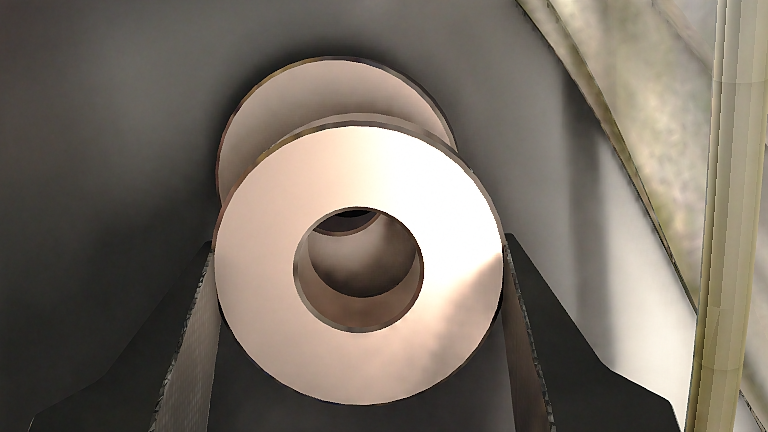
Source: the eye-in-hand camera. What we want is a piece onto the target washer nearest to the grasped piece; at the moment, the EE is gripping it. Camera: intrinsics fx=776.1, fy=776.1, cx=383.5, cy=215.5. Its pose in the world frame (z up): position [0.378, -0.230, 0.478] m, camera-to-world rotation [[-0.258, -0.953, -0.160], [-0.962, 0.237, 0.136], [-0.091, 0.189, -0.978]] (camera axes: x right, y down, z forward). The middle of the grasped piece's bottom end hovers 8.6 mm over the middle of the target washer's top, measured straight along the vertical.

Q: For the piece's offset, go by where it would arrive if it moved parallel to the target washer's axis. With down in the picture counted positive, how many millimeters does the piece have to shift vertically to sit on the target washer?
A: -8.2 mm
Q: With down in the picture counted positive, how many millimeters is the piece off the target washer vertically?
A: 8.2 mm
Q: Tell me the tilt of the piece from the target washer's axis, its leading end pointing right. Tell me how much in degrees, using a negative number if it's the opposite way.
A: -5
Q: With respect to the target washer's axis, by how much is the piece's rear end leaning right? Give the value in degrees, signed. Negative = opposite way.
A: 5
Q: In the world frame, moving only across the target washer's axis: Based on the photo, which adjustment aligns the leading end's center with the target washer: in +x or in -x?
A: +x
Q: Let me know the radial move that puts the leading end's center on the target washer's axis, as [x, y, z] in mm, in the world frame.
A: [9.2, 2.9, 0.0]
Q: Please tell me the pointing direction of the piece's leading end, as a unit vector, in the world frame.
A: [0.04, 0.08, -1.00]
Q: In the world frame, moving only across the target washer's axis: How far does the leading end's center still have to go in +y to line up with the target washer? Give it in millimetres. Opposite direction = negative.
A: 2.9
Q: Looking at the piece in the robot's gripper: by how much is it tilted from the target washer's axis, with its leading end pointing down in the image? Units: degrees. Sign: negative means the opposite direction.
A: -1
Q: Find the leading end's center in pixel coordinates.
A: (362, 245)
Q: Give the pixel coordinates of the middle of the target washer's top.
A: (335, 183)
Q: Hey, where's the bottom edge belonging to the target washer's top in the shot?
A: (337, 303)
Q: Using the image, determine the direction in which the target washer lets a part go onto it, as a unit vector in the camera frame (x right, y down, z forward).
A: [0.09, -0.19, 0.98]
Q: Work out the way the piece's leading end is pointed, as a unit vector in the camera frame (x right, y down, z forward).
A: [0.01, -0.21, 0.98]
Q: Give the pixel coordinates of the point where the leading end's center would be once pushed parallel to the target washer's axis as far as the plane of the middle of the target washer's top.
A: (368, 233)
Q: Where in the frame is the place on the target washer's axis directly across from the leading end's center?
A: (327, 191)
